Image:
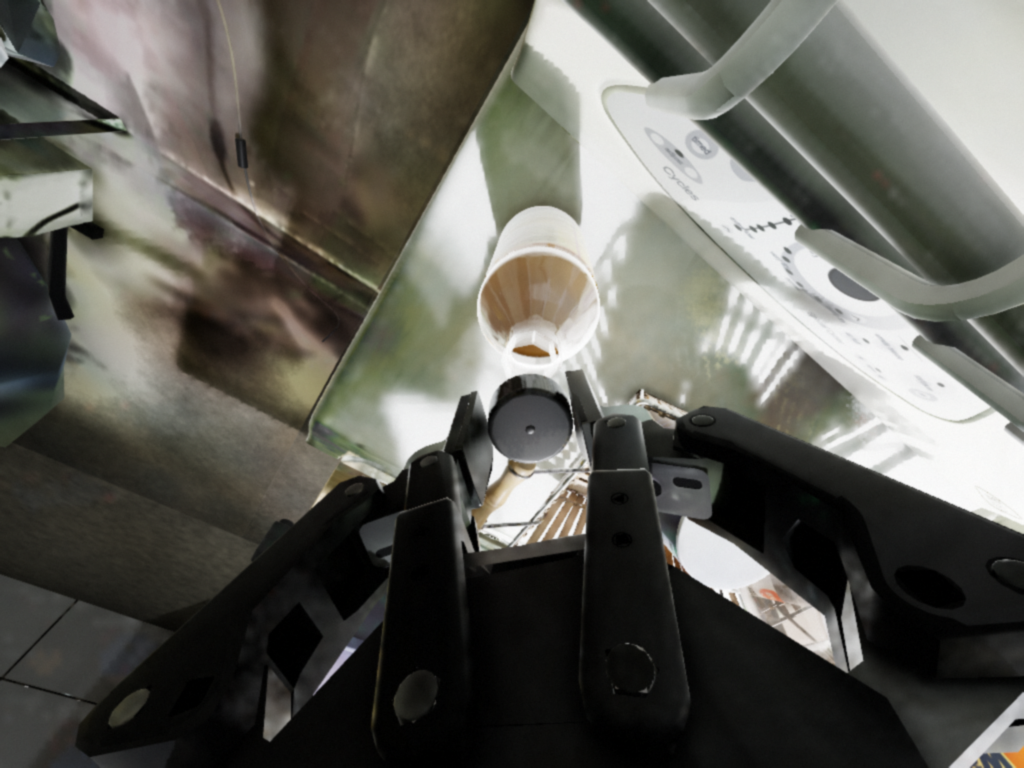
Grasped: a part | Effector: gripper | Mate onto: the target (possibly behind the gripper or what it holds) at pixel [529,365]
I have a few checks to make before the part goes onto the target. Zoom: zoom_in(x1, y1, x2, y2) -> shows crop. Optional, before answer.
zoom_in(480, 280, 650, 450)
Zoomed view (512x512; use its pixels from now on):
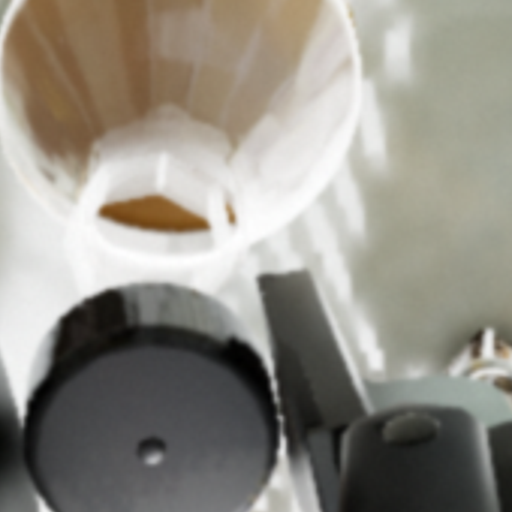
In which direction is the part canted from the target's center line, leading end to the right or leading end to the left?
left
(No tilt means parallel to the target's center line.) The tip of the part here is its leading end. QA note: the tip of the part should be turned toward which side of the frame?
Right
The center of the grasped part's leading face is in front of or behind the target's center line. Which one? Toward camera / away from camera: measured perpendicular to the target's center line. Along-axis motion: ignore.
in front
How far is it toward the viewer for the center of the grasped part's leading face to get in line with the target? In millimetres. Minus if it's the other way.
-3
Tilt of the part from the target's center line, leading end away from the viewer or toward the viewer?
away
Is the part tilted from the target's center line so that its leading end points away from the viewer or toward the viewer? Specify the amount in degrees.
11° away
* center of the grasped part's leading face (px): (148,394)
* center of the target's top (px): (147,258)
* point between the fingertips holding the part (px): (142,380)
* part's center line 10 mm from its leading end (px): (149,436)
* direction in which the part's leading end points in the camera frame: [0.03, -0.42, 0.91]
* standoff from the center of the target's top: 35 mm
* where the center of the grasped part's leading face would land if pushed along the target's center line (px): (161,243)
